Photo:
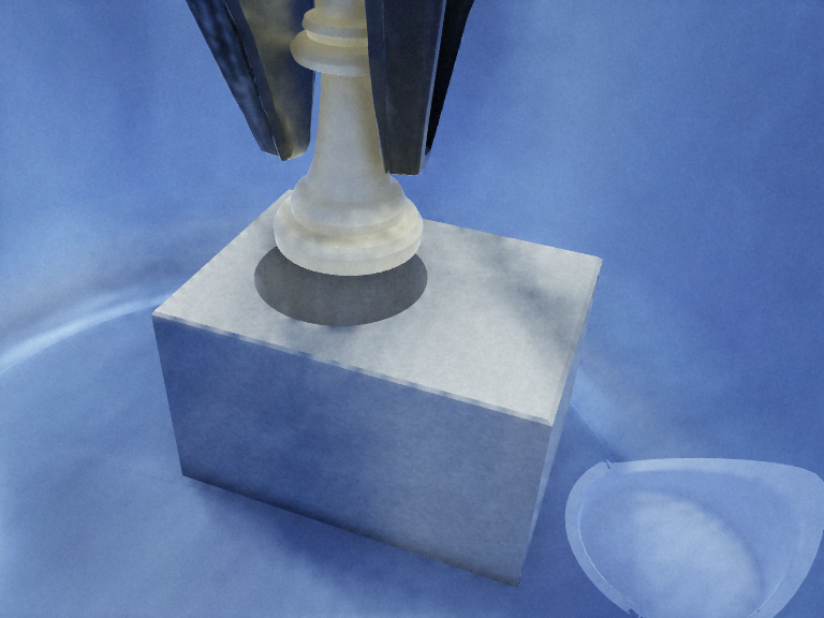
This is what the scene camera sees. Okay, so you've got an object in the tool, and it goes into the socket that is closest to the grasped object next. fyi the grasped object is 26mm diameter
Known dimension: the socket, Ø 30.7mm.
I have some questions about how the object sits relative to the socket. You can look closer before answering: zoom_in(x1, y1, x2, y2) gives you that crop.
zoom_in(180, 0, 640, 460)
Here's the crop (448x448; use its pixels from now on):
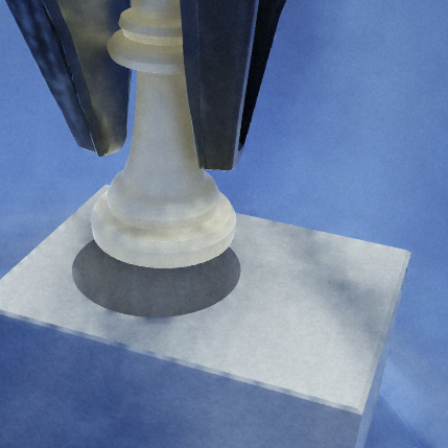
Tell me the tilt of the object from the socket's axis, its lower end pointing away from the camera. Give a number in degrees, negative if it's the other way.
-1
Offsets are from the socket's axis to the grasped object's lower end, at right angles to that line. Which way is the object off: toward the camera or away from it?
Away from the camera, 3.1 mm.
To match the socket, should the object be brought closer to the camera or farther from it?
Closer
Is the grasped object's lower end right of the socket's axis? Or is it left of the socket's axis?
Right
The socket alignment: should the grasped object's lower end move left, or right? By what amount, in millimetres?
1.3 mm left
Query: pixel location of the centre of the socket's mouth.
[157, 266]
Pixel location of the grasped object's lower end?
[164, 230]
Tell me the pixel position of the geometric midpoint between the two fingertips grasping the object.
[156, 164]
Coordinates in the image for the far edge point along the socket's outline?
[157, 223]
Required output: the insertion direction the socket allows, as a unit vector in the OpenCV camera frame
[-0.05, 0.81, 0.59]
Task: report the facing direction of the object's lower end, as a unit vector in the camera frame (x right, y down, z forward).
[-0.05, 0.82, 0.58]
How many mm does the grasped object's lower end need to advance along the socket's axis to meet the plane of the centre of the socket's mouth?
5.7 mm
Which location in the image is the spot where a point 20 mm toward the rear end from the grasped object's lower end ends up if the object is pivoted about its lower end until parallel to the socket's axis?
[163, 127]
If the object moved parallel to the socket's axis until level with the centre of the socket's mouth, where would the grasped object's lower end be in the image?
[164, 257]
